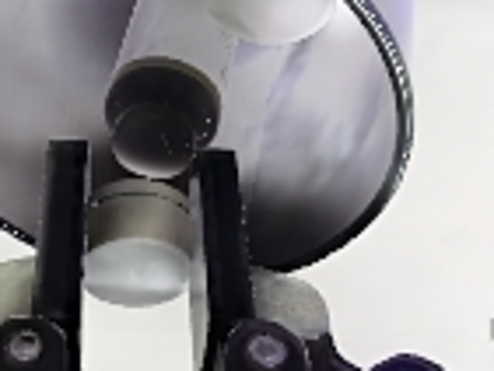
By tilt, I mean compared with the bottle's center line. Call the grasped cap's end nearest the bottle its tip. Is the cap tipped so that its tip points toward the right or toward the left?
Its tip points toward the left.

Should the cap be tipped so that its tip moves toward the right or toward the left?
Its tip should move toward the right.
